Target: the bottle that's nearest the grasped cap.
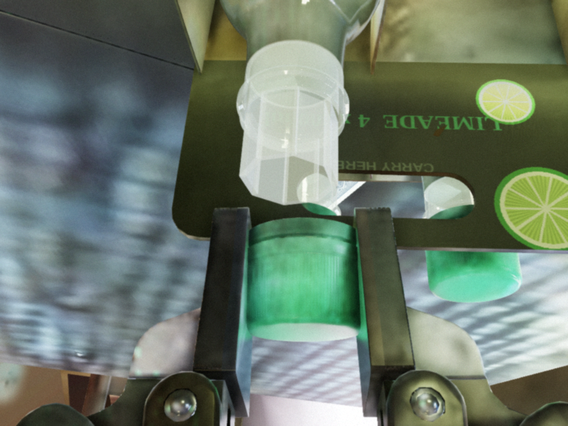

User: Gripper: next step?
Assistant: Tilt the grasped cap's back end 2.1 degrees left and 7.3 degrees closer to the camera, pivoting on its leading end. Move the grasped cap 4 mm left and 9 mm closer to the camera. Then push it straight on.
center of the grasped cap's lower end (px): [303, 238]
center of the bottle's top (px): [289, 180]
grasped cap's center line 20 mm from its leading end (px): [303, 329]
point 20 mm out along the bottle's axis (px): [284, 267]
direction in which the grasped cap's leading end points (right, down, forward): [0.01, -0.93, 0.37]
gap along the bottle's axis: 9 mm
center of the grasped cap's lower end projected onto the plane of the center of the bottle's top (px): [304, 204]
